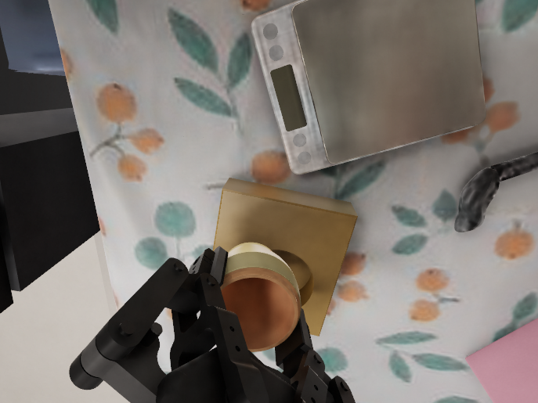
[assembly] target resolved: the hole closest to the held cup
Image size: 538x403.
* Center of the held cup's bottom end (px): (250, 267)
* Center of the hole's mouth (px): (275, 283)
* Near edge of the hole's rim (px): (280, 250)
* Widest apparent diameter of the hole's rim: 75 px
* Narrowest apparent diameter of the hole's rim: 64 px
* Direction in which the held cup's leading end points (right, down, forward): [-0.01, -0.30, 0.95]
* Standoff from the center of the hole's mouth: 5.2 mm
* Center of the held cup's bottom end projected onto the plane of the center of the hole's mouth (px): (251, 263)
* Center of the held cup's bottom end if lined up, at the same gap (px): (275, 287)
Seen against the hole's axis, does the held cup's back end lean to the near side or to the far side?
Near side
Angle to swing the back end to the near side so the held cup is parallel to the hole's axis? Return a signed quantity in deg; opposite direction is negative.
-3
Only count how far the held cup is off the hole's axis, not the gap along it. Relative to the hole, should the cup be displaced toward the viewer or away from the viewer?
Away from the viewer
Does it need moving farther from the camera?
Yes.
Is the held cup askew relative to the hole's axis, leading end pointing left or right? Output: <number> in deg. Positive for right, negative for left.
-7
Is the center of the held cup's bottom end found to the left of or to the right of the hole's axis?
Left
